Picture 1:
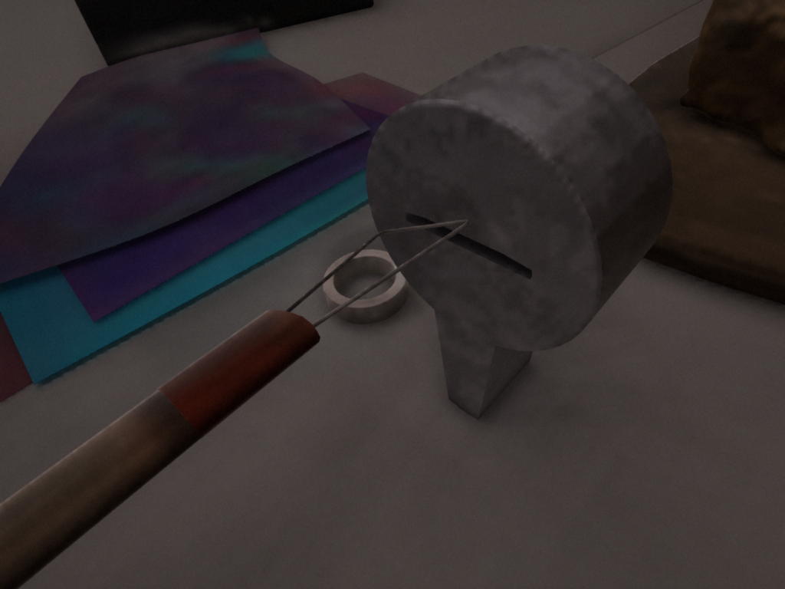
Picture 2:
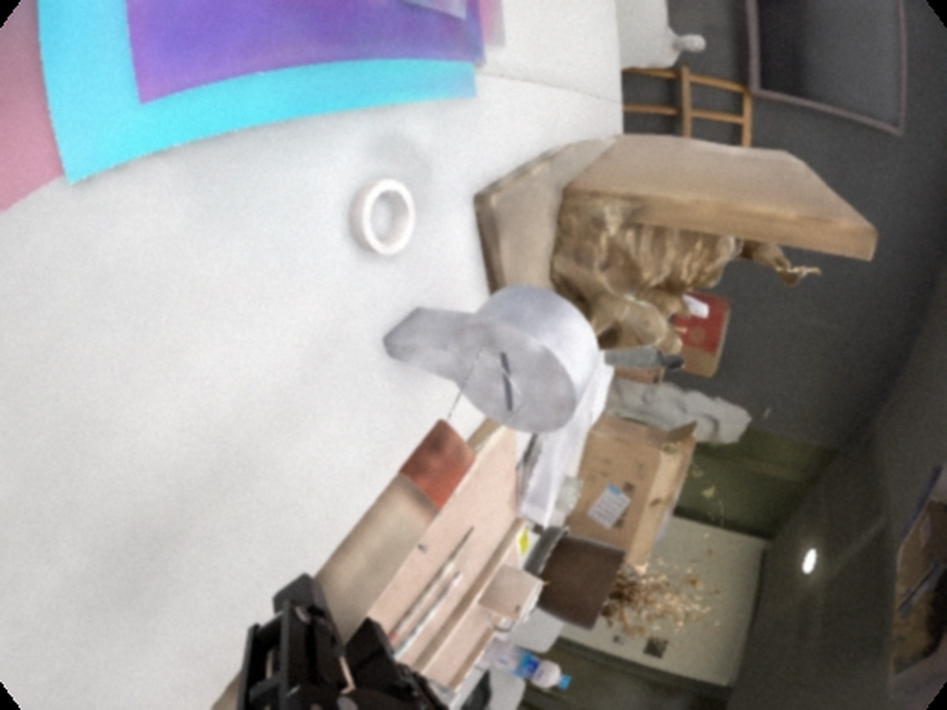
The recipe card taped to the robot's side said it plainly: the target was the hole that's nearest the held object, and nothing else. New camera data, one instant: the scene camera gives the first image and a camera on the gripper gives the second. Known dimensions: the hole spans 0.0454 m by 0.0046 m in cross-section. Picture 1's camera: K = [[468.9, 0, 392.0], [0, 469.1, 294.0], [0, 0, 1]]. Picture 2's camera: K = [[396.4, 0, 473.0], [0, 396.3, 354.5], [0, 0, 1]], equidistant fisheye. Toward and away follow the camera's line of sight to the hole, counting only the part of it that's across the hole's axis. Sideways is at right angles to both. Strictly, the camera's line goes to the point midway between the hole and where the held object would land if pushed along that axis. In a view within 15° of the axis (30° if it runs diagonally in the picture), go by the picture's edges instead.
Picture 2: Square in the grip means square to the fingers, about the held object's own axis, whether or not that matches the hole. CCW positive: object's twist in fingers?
+7.2°
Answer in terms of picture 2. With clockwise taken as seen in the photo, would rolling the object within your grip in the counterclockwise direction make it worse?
Yes
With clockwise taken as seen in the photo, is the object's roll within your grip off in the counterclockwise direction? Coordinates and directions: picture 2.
Yes
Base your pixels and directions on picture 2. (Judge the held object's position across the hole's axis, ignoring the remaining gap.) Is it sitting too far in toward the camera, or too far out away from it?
Too far in toward the camera
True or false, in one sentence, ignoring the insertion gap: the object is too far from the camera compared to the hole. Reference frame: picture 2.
False, it is not too far from the camera.
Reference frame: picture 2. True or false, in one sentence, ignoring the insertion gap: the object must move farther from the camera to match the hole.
True, it must move farther from the camera.
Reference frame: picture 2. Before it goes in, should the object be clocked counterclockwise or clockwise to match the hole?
clockwise
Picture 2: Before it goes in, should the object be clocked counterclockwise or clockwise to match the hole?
clockwise
